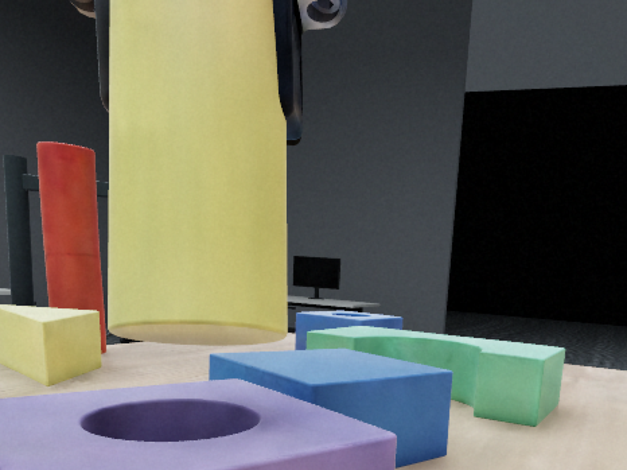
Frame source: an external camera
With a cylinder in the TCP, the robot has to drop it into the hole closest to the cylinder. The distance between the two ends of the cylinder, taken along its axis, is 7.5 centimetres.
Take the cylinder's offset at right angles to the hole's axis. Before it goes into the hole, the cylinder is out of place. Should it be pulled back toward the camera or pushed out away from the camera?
Pushed out
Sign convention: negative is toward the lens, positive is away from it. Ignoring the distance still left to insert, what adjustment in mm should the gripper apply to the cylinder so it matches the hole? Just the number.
3.1
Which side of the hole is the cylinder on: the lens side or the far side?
the lens side
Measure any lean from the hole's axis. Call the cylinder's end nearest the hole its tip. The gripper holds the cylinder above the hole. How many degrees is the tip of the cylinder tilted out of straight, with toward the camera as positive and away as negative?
+14°
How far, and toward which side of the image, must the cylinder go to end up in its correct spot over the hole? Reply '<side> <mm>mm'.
left 5.9mm
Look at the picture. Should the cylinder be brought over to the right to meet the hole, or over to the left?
left
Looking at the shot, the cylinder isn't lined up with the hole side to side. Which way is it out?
Right
